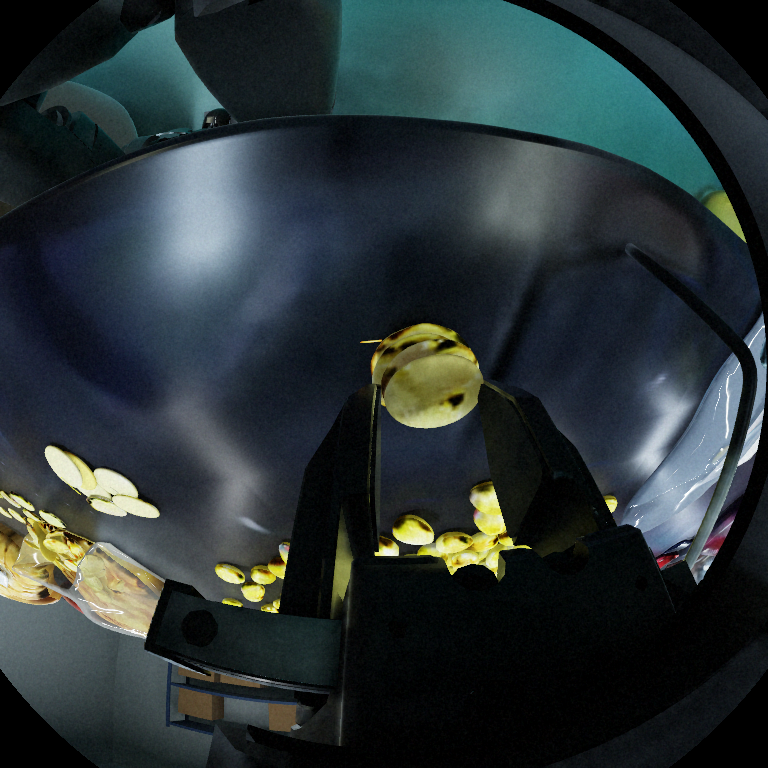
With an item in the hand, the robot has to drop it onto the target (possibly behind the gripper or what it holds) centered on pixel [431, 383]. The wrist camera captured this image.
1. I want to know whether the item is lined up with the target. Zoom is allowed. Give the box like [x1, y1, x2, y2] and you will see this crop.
[350, 290, 520, 460]
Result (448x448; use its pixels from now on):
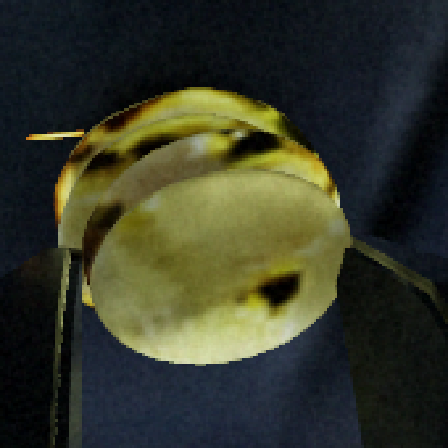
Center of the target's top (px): [214, 247]
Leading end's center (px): [220, 264]
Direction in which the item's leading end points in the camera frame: [-0.10, -0.70, 0.71]
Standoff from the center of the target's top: 2.8 mm
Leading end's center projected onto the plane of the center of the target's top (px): [215, 249]

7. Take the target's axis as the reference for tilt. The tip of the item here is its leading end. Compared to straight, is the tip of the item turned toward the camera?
Yes

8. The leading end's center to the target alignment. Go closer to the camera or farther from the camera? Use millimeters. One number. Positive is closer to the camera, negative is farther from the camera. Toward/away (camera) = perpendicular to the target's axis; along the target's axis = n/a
+0.4
